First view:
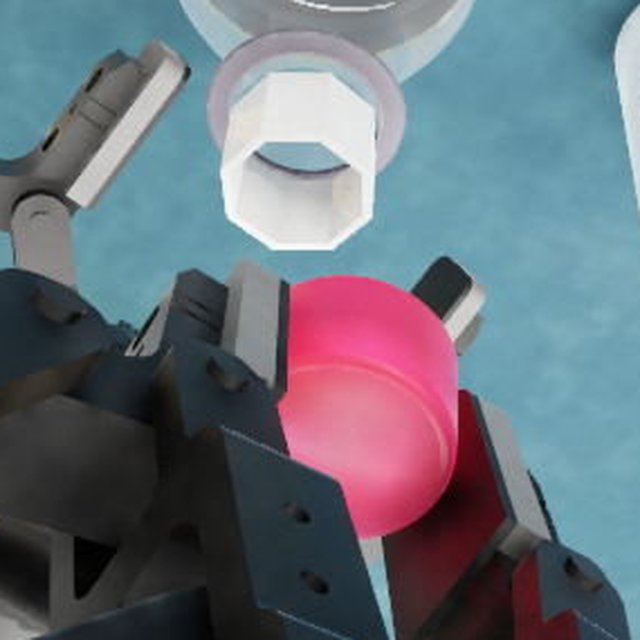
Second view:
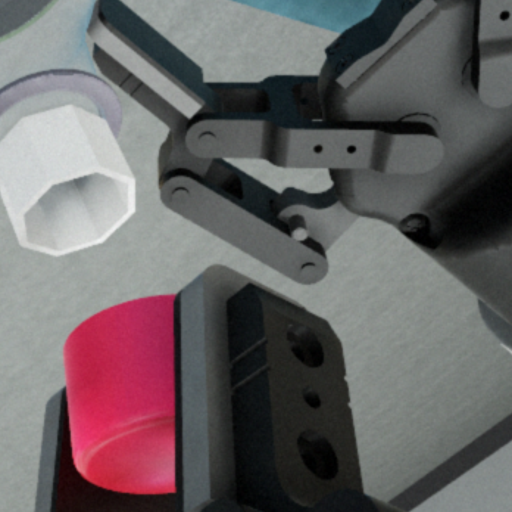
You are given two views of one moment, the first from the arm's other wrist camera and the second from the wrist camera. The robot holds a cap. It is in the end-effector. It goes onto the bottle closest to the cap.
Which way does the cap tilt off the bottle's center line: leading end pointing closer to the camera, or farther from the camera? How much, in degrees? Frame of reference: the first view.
13 degrees farther

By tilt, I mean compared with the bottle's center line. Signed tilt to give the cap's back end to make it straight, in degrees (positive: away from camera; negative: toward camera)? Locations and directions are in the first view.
+13°

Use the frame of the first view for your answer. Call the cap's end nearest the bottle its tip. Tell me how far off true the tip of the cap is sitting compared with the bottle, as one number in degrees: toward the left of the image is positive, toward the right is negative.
-3°

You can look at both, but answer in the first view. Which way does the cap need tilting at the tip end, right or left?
Left

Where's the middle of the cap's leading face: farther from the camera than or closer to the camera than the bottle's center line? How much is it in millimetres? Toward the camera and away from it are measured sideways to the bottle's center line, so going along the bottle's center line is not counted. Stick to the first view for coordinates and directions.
0.2 mm farther
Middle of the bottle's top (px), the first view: (297, 194)
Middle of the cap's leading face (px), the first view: (348, 371)
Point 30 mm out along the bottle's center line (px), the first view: (281, 332)
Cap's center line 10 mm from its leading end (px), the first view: (342, 413)
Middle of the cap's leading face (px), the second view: (157, 345)
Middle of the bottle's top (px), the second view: (77, 213)
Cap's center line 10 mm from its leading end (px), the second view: (167, 403)
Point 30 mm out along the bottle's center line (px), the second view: (135, 346)
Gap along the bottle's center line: 36.1 mm
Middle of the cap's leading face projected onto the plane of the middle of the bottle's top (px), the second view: (82, 178)
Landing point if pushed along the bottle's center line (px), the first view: (359, 201)

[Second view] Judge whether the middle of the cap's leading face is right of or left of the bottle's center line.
Right
